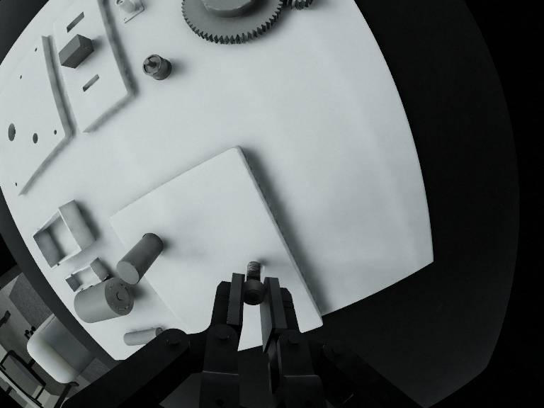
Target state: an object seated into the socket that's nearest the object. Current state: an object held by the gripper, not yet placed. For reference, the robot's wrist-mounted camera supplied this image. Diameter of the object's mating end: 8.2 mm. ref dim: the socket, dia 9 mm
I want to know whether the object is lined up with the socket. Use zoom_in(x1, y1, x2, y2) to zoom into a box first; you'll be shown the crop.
zoom_in(190, 220, 290, 320)
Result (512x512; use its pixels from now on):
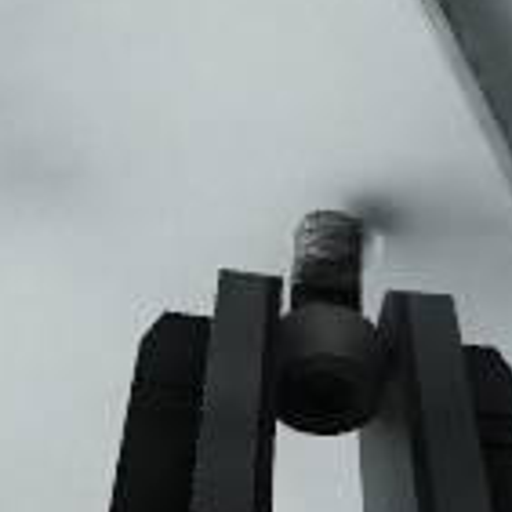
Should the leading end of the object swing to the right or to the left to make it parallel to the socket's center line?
right
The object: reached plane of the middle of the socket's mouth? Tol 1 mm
no
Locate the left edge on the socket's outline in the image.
(310, 244)
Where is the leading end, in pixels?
(328, 233)
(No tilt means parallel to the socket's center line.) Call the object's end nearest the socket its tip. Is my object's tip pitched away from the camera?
No.
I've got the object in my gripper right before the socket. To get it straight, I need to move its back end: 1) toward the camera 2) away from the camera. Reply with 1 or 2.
1
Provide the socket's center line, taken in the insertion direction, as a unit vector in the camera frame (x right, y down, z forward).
[-0.03, -0.30, 0.95]
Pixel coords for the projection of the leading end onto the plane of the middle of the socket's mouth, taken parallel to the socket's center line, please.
(329, 214)
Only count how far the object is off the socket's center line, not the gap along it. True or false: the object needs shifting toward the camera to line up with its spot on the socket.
False
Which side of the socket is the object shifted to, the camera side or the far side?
The camera side, 5 mm.
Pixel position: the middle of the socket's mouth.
(346, 246)
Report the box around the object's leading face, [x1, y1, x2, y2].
[294, 207, 361, 259]
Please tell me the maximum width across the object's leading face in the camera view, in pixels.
67 px
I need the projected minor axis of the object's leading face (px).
52 px
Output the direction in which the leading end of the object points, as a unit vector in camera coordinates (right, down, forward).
[-0.05, -0.38, 0.92]
